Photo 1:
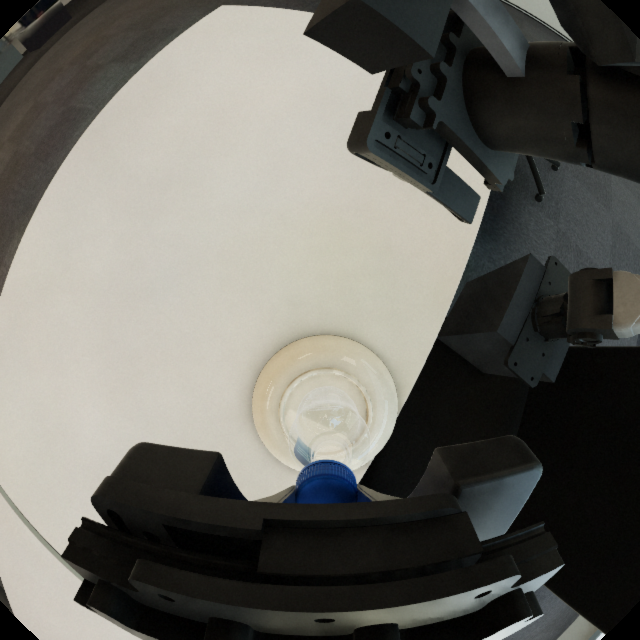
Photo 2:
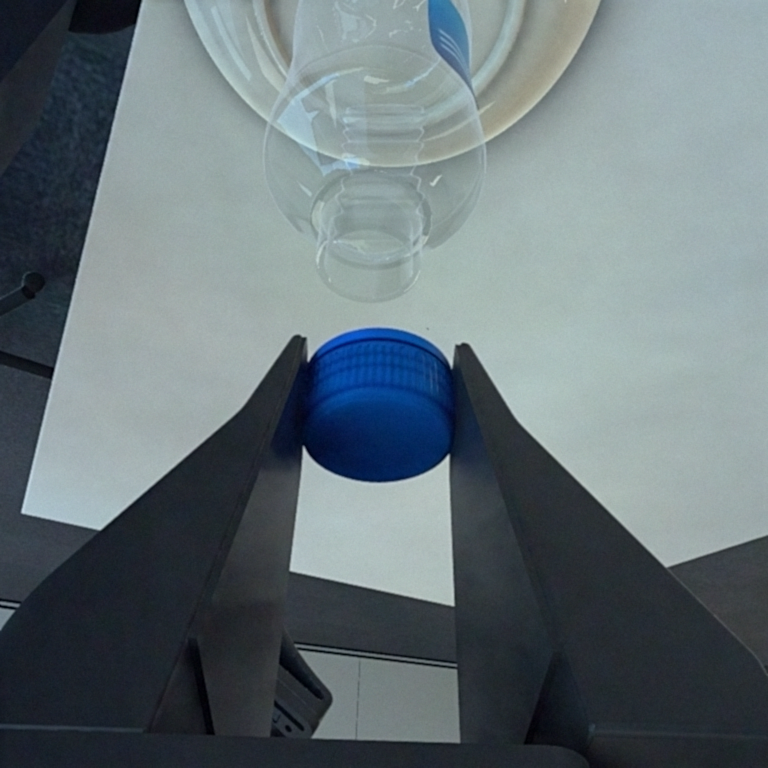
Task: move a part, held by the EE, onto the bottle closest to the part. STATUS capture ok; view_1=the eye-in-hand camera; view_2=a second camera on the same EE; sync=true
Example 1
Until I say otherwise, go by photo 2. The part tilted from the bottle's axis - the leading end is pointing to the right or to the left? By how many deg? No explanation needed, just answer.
left, 1°

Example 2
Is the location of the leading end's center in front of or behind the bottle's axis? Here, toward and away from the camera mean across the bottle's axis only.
behind

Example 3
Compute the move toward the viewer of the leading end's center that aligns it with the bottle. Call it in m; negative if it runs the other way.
+0.0009

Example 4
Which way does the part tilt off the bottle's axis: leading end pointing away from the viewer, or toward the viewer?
away

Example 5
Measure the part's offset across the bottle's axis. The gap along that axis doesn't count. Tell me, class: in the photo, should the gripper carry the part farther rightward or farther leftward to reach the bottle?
It should carry it farther leftward.
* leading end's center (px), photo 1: [326, 484]
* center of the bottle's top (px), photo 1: [331, 461]
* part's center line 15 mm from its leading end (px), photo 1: [326, 500]
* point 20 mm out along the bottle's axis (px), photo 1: [332, 474]
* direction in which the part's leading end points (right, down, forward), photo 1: [0.03, -0.02, 1.00]
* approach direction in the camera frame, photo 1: [0.00, 0.09, 1.00]
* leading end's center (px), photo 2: [378, 381]
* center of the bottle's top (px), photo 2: [368, 266]
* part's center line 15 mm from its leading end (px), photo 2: [378, 437]
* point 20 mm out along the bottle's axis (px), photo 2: [364, 327]
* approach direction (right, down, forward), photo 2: [0.03, -0.81, 0.59]
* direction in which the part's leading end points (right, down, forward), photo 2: [0.00, -0.74, 0.67]
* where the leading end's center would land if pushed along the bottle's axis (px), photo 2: [383, 270]
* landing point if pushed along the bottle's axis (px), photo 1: [325, 460]

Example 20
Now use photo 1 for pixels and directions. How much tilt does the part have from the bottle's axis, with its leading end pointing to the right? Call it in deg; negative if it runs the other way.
+2

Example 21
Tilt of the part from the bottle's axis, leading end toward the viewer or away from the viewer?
toward

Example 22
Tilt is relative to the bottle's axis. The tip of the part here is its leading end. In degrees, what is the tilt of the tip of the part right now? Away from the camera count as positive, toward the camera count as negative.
-6°
